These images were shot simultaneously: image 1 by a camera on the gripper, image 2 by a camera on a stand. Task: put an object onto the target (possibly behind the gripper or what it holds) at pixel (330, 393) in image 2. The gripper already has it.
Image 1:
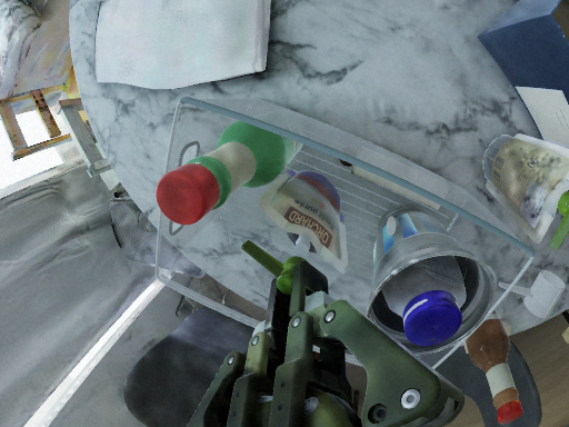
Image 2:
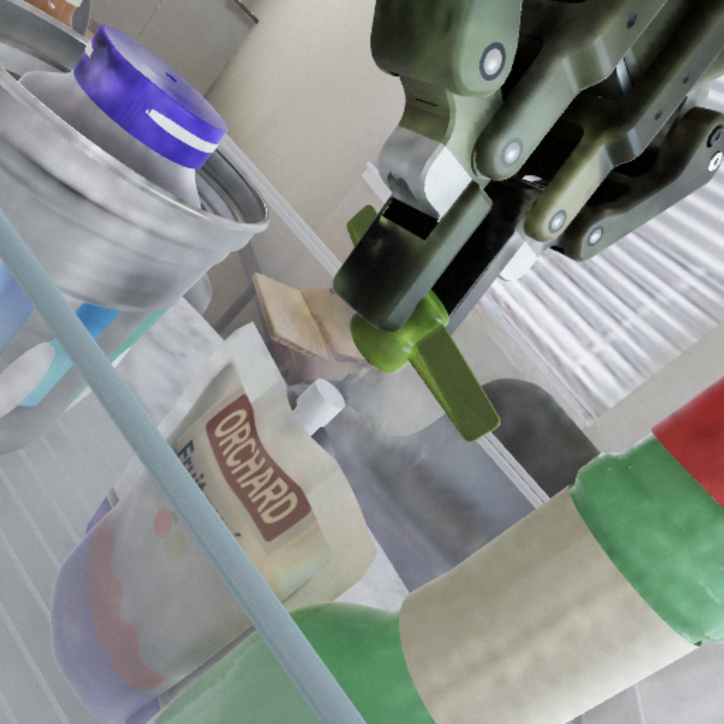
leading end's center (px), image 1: (298, 268)
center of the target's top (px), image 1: (301, 250)
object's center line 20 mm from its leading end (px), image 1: (287, 285)
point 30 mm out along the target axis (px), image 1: (291, 278)
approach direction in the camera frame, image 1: [0.22, -0.40, 0.89]
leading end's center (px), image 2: (368, 348)
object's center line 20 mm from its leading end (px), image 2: (432, 300)
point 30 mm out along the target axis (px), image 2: (415, 310)
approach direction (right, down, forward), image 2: [-0.68, 0.67, 0.31]
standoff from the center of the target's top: 1.43 cm
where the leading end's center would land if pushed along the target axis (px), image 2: (330, 385)
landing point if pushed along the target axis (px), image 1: (302, 255)

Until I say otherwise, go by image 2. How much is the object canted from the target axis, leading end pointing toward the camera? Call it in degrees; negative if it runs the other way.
-5

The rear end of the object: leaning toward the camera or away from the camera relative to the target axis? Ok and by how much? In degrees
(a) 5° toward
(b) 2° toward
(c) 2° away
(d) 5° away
a

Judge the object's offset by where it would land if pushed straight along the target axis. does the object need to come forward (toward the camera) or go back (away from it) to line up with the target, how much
forward, 3.7 mm

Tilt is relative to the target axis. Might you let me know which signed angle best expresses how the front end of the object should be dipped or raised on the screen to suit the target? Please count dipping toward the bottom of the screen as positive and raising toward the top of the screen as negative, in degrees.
+7°

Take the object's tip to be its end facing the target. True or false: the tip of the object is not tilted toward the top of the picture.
False
